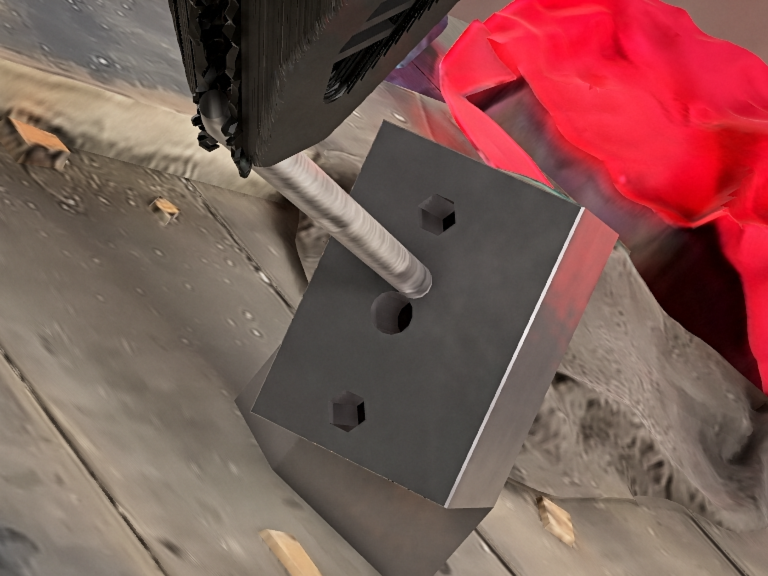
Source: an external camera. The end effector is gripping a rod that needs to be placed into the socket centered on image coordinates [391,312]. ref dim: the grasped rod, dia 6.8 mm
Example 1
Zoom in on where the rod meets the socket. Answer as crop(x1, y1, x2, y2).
crop(310, 190, 490, 370)
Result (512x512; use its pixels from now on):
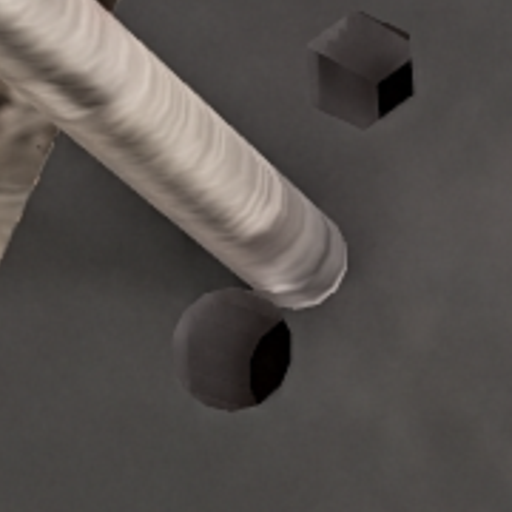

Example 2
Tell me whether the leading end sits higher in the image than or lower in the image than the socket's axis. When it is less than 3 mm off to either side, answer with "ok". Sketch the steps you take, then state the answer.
Leading end at (296, 258), socket at (231, 349)
Gap along the axis ≈ 2.1 mm
Pushed straight in, it lands at (304, 261)
Its miss has a component of 86.0 px toward the top of the picture
Scale that way ≈ 15.01 px/mm
Offset = 86.0 / 15.01 = 5.7 mm
Answer: Higher

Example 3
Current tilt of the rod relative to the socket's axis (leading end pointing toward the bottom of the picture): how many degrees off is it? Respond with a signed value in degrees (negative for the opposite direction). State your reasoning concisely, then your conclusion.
Leading end at (296, 258)
50 mm back along its center line: (125, 108)
If it were straight, that would be at (91, 175)
The difference has a component of 67.2 px toward the top of the picture
At about 17.12 px/mm, that's 67.2 / 17.12 = 3.9 mm
Its rear end leans asin(3.9 / 50) = 4° that way, so its leading end points toward the bottom of the picture
Answer: 4

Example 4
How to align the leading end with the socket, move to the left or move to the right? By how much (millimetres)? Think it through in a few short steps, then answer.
Leading end at (296, 258), socket at (231, 349)
Gap along the axis ≈ 2.1 mm
Pushed straight in, it lands at (304, 261)
Its miss has a component of 72.5 px to the right
Scale that way ≈ 14.62 px/mm
Offset = 72.5 / 14.62 = 5.0 mm
Answer: 5.0 mm left

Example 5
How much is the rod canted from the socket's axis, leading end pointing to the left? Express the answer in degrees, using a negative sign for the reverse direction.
2

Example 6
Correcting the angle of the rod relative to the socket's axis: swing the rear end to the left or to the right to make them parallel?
Left

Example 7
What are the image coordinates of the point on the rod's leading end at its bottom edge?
(296, 309)

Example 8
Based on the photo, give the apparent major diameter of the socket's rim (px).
126

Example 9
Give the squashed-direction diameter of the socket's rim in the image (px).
119

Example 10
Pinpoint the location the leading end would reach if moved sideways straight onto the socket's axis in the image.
(224, 346)

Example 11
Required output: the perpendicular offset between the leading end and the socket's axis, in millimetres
7.6

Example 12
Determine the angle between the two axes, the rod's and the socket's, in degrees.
5
